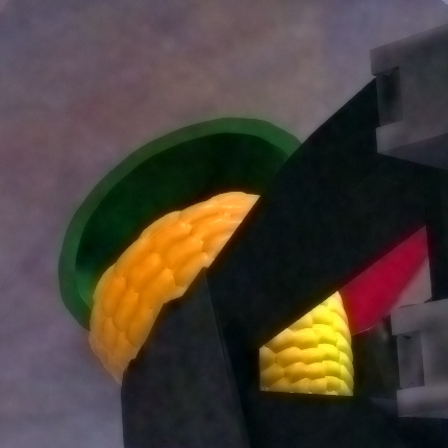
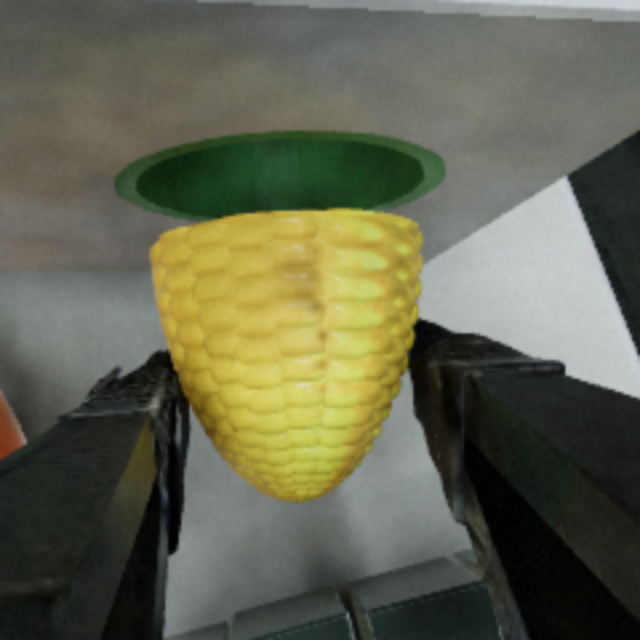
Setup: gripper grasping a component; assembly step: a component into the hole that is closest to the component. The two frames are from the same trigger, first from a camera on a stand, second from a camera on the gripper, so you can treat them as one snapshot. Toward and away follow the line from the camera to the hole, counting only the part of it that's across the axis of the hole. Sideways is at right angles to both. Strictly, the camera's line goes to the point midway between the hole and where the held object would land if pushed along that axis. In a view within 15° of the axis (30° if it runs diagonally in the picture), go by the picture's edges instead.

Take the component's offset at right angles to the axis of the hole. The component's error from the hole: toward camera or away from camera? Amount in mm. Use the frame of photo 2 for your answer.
Away from camera, 5.4 mm.

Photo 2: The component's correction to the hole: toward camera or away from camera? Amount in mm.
Toward camera, 5.4 mm.

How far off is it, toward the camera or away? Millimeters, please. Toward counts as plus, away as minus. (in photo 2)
-5.4 mm
